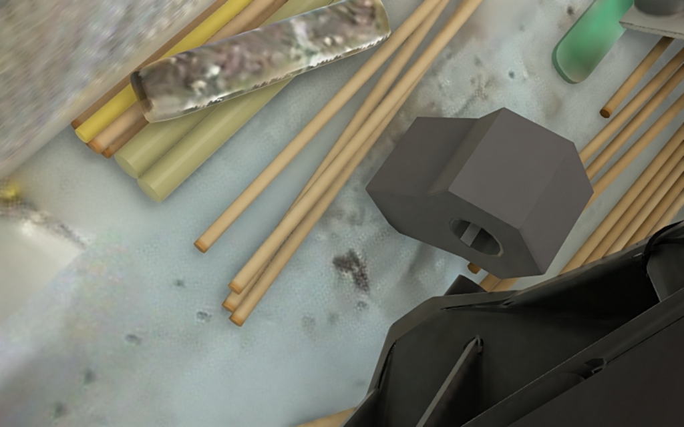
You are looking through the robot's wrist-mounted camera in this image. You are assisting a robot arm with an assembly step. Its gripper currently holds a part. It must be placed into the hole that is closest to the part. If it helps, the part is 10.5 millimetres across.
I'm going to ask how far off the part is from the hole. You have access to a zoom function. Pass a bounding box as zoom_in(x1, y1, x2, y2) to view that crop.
zoom_in(380, 200, 590, 410)
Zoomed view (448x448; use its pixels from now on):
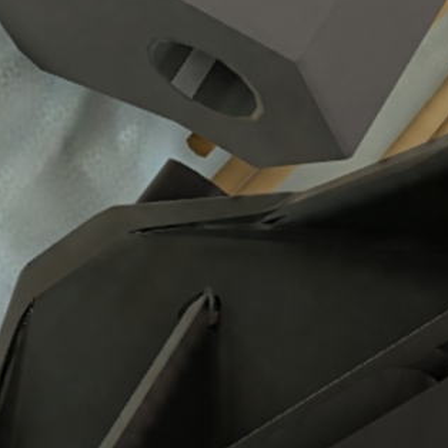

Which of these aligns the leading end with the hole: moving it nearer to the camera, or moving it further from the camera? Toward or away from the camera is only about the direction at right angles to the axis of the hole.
Further

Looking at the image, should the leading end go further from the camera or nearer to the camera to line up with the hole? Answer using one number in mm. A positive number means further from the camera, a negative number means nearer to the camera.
8.6

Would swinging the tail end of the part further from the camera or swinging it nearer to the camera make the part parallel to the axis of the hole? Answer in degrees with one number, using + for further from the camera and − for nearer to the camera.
-12

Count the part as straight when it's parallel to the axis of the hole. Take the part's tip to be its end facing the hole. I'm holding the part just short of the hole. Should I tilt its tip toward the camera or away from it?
Away from the camera.

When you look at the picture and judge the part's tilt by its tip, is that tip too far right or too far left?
The tip is too far right.

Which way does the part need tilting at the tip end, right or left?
Left

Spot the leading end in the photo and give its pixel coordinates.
[211, 191]

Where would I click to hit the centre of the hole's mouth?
[204, 79]

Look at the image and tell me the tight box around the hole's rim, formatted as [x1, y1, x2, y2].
[152, 41, 256, 117]

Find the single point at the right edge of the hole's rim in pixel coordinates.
[256, 112]

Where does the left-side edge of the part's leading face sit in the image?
[167, 158]

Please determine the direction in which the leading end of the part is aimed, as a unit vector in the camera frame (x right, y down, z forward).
[0.62, -0.78, 0.12]

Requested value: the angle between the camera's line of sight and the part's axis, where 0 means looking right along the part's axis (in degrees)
82°

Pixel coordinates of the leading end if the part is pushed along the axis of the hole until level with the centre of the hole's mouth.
[279, 85]

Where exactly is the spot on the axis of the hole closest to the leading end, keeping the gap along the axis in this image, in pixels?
[138, 180]
